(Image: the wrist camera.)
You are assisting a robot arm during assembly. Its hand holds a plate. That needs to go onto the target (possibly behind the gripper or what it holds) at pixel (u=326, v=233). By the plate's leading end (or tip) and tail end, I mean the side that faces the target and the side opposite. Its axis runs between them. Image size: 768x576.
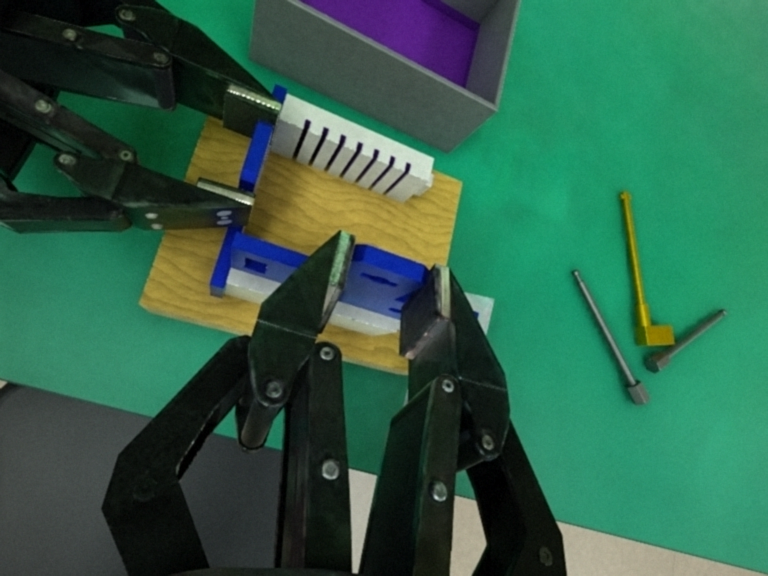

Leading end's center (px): [344, 296]
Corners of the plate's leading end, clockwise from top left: [235, 254], [442, 321], [440, 333], [230, 267]
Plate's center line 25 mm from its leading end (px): [359, 286]
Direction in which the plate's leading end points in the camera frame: [-0.32, 0.18, 0.93]
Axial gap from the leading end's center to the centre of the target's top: 37.2 mm
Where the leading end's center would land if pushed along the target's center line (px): [324, 305]
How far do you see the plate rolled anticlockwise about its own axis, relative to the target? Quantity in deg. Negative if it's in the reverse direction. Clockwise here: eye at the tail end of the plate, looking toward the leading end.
-1
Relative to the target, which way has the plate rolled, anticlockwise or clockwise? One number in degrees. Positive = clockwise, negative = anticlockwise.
1
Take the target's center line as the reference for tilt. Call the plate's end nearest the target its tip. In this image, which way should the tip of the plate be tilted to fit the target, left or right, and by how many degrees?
Left, 2 degrees
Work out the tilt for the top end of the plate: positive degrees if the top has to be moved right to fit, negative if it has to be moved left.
+2°
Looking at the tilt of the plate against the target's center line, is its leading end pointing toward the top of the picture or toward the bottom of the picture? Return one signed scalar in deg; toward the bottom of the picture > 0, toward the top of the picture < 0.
1
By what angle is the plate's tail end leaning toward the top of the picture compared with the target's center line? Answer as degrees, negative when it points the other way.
1
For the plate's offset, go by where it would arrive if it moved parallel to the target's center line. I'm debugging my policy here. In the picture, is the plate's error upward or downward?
Downward
